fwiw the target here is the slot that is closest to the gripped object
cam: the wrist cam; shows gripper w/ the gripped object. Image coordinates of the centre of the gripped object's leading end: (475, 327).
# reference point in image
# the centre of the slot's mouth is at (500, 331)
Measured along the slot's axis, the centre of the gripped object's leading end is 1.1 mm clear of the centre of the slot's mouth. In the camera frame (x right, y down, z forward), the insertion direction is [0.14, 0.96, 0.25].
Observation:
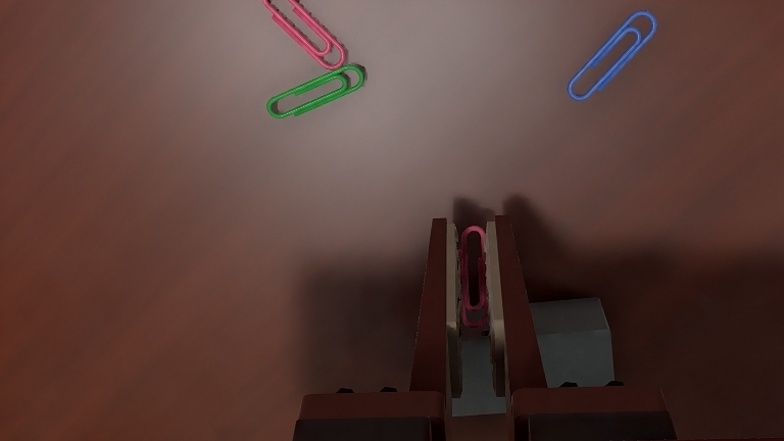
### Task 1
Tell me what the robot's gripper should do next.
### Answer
Tilt the gripped object's rear end 4° left, pivoting on its leading end. Twist it 19° clockwise, as seen from its rear end. Move the gripped object 6.3 mm right and 2.0 mm toward the camera. Then slide it straight in.
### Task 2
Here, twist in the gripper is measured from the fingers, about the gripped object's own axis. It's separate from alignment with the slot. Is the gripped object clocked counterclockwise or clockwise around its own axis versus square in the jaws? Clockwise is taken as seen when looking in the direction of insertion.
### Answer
counterclockwise
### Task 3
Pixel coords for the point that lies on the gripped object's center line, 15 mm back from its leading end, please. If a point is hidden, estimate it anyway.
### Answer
(473, 274)
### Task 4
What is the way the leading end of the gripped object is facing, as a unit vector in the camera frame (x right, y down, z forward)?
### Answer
[0.07, 0.96, 0.29]
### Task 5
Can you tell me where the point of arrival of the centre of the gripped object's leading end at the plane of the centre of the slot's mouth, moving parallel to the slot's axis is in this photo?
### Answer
(476, 331)
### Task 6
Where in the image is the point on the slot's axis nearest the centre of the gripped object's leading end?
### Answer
(500, 328)
